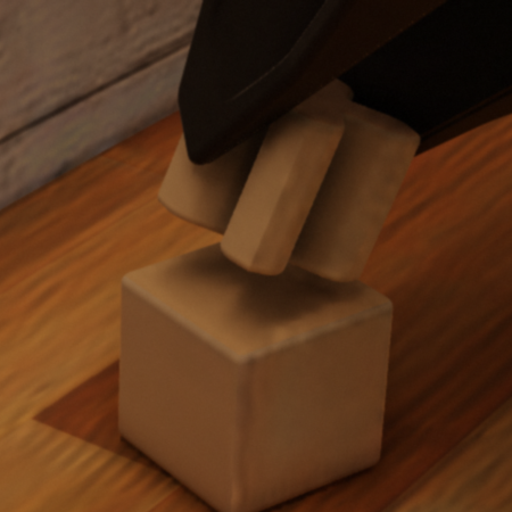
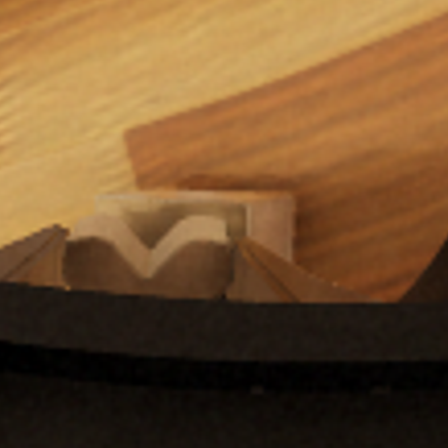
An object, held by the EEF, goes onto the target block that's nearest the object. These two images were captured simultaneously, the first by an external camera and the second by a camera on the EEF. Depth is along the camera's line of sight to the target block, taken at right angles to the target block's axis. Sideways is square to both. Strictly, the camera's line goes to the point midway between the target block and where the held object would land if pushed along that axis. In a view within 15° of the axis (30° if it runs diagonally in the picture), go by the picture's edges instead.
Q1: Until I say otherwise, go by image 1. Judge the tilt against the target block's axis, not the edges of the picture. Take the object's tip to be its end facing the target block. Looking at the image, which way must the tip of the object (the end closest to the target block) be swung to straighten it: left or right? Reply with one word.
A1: right
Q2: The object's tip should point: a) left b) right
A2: b
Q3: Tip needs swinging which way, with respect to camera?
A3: Away from the camera.
